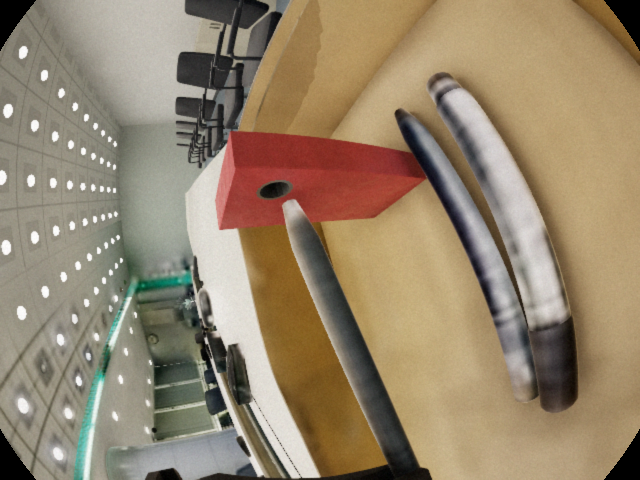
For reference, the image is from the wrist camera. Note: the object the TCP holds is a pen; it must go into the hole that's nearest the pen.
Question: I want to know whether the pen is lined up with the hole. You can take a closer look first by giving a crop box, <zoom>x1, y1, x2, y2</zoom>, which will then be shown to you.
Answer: <zoom>220, 140, 350, 270</zoom>
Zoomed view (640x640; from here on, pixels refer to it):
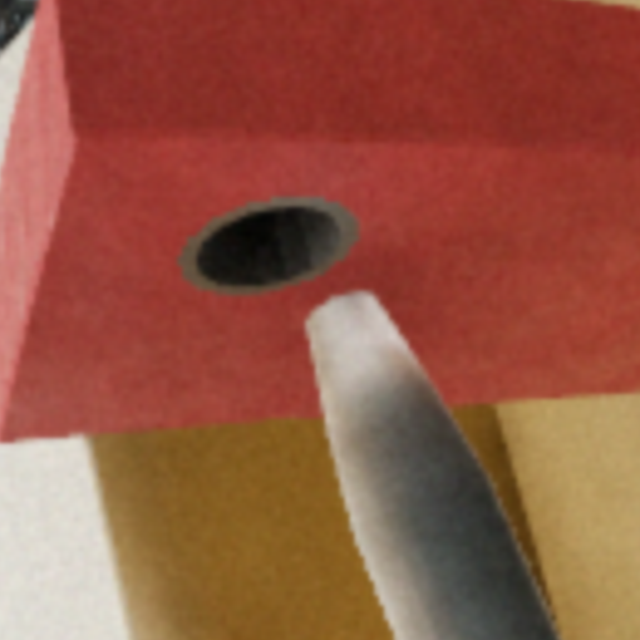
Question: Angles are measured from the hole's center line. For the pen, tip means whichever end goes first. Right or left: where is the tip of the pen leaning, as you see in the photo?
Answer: left
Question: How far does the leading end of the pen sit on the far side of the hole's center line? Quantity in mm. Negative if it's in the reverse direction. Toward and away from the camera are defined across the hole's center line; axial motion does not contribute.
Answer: 6.7
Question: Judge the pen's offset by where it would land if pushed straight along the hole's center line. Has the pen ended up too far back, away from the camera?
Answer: Yes
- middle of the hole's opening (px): (269, 248)
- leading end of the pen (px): (340, 312)
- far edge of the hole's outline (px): (279, 282)
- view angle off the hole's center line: 60°
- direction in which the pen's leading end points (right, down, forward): [-0.39, -0.88, 0.26]
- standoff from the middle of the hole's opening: 3.3 mm
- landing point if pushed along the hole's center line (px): (331, 276)
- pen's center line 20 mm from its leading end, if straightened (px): (404, 553)
